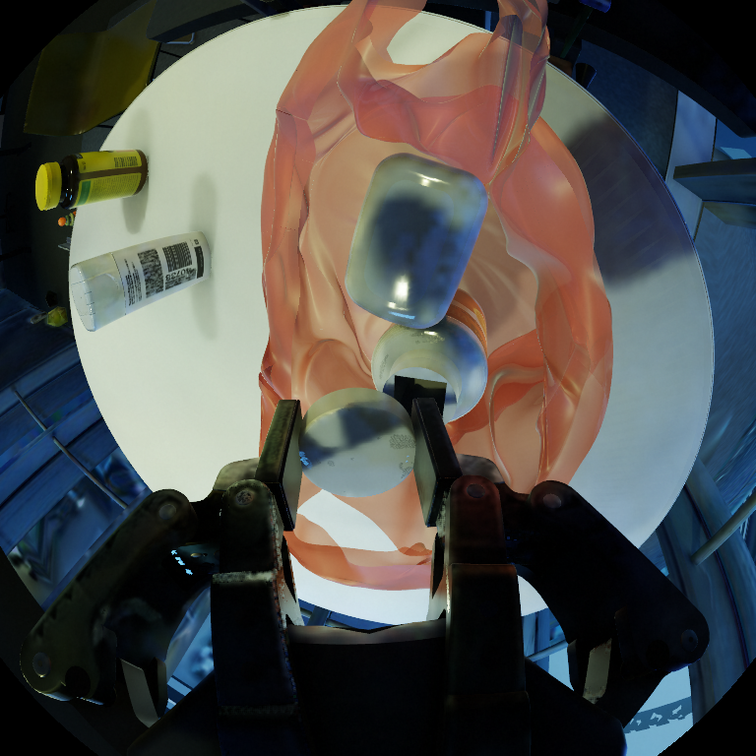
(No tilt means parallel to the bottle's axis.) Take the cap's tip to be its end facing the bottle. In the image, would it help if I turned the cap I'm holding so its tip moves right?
Yes
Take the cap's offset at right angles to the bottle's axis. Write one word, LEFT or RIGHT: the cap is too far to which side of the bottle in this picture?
LEFT
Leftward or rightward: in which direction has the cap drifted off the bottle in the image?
Leftward
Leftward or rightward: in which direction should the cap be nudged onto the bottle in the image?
Rightward
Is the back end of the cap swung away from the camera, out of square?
No
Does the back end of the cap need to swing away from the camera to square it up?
Yes
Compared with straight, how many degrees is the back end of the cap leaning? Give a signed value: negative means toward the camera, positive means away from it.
-8.8°
